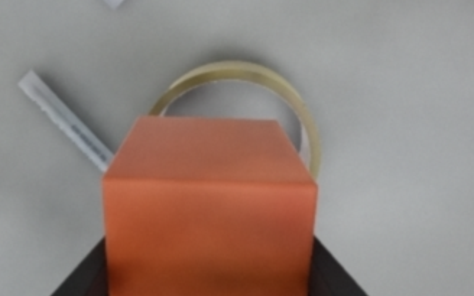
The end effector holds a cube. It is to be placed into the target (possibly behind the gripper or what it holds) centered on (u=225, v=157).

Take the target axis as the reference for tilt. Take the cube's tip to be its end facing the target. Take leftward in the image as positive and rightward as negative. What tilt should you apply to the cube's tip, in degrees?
-6°
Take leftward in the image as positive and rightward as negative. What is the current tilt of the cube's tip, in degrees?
6°
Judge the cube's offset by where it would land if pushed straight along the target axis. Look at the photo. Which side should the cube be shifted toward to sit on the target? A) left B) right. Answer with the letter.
B
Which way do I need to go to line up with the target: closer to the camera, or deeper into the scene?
Deeper into the scene.
